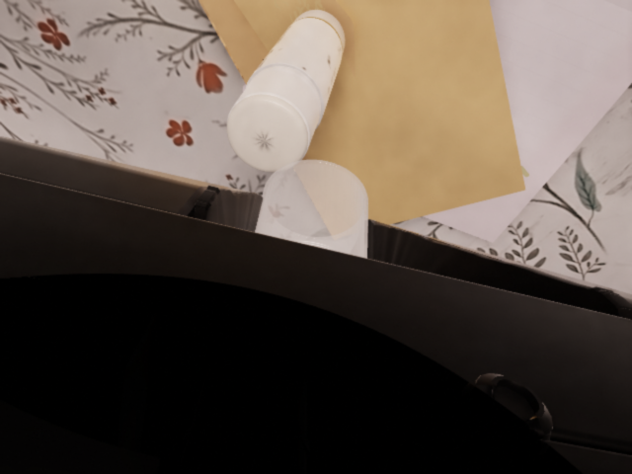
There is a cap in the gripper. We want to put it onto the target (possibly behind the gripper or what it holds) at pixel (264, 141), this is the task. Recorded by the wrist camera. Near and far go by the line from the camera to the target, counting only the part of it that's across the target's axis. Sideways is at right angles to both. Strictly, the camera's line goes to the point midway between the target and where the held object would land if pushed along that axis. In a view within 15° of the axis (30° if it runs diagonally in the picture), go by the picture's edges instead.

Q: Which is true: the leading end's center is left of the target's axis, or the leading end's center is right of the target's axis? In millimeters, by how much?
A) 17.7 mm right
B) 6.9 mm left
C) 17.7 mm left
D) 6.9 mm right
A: A

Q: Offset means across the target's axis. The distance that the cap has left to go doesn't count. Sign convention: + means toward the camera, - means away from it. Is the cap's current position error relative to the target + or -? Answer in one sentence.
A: The error is -.

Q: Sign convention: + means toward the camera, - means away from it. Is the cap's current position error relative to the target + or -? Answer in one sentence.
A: The error is -.

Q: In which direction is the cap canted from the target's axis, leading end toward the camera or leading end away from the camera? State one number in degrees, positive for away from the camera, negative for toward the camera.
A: -4

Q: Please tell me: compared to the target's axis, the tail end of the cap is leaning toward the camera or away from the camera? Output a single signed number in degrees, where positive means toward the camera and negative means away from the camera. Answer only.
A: -4

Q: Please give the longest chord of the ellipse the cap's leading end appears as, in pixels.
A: 105 px

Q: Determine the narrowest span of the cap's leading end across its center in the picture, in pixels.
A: 78 px

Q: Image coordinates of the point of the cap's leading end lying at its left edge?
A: (264,186)

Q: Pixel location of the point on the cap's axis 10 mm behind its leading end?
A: (311,231)

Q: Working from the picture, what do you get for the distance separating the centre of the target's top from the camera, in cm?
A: 11.4 cm

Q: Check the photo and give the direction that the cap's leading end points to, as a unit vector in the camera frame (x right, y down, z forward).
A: [0.08, -0.73, 0.68]

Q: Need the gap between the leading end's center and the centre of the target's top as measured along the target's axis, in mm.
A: 15.5 mm

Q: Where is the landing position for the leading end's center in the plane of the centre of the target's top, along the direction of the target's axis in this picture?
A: (324,169)

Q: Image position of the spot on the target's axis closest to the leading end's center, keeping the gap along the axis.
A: (248,172)

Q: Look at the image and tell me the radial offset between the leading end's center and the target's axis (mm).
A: 17.8 mm
